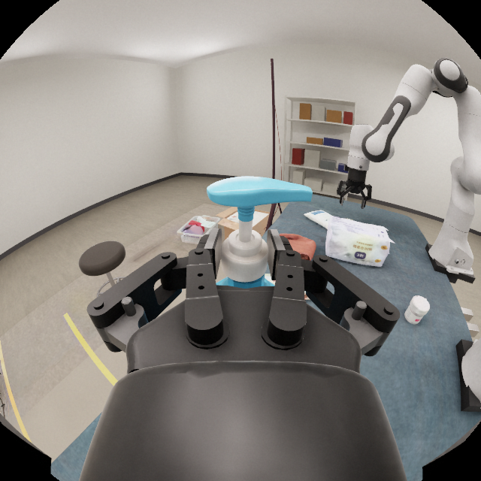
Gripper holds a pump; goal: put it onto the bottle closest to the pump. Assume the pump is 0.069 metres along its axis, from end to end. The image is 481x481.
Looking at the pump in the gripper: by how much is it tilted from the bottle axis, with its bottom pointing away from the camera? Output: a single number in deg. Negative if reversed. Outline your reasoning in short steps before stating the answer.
Bottom at [244, 265]
50 mm back along its center line: [246, 208]
If it were straight, that would be at [244, 204]
The difference has a component of 3.7 px nearer to the camera
At about 0.53 px/mm, that's 3.7 / 0.53 = 7.0 mm
Its back end leans asin(7.0 / 50) = 8° that way, so its bottom points further from the camera
So: 8
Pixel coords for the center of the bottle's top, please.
[246, 272]
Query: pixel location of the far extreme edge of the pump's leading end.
[244, 250]
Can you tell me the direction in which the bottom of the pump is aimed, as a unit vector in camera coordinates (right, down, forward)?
[-0.01, 0.79, 0.61]
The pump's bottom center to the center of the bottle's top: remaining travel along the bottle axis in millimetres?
6.9 mm
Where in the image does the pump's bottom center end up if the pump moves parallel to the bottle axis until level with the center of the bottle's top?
[244, 271]
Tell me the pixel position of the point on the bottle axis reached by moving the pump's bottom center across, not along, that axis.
[246, 265]
